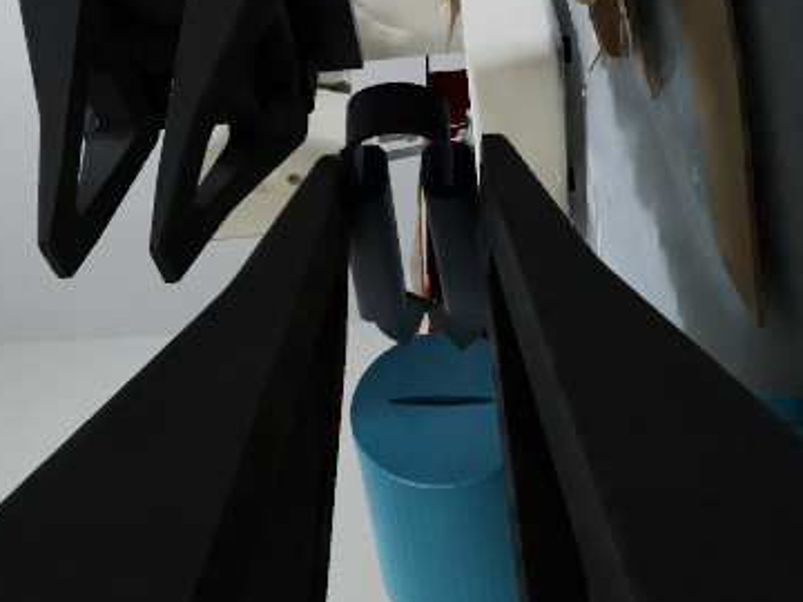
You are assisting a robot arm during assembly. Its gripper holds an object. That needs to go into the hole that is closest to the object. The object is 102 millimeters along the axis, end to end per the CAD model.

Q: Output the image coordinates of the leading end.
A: (434, 349)

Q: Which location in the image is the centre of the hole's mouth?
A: (441, 400)

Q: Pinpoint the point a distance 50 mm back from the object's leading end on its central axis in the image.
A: (420, 267)

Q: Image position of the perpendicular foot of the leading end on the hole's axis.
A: (434, 351)

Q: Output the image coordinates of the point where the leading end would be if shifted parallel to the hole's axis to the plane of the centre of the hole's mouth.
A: (440, 398)

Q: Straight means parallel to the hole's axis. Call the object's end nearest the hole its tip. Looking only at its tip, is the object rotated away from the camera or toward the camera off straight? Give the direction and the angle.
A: Away from the camera, 30°

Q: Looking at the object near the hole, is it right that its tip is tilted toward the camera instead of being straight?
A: No
